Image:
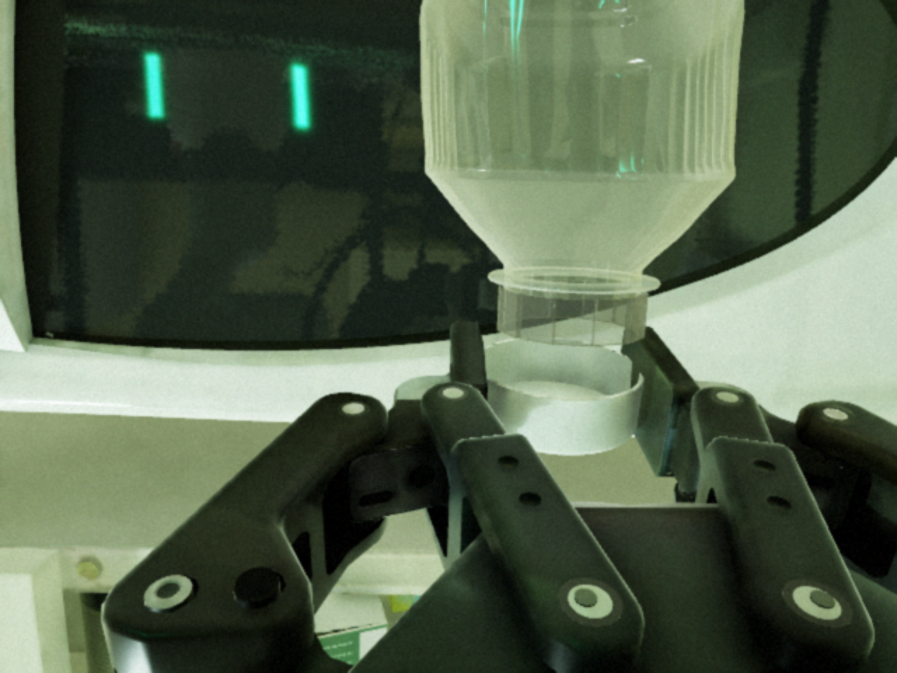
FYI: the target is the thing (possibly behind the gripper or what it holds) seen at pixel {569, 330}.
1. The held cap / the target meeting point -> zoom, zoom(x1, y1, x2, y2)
zoom(410, 270, 710, 570)
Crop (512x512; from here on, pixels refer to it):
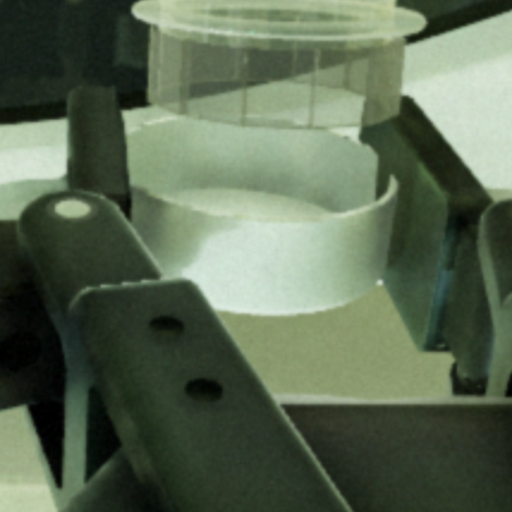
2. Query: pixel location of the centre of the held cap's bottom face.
(251, 160)
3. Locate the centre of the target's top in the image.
(270, 101)
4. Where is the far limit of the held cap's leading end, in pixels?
(255, 114)
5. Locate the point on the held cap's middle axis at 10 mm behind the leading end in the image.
(245, 225)
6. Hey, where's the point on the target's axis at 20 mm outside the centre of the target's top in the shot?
(261, 237)
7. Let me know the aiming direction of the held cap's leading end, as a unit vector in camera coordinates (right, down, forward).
[0.04, -0.94, -0.33]
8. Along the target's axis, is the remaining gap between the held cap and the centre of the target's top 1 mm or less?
no
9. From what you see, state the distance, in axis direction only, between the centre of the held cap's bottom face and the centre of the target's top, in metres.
0.0086
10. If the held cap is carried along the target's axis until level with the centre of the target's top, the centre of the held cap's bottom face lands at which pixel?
(255, 101)
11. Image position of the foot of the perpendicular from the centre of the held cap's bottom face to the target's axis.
(266, 160)
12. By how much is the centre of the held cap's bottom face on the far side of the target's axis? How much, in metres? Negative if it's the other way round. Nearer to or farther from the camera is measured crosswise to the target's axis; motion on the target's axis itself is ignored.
-0.0005
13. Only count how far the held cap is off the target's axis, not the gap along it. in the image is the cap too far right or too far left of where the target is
too far left
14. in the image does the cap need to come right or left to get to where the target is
right
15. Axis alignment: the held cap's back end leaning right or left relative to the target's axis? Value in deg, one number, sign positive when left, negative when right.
2
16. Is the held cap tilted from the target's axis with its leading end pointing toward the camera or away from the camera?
toward
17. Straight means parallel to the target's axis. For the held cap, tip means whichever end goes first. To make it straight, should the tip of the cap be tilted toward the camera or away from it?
The tip should be tilted 7° away from the camera.
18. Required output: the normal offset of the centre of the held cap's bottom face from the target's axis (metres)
0.0022
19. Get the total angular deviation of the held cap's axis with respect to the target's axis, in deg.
7
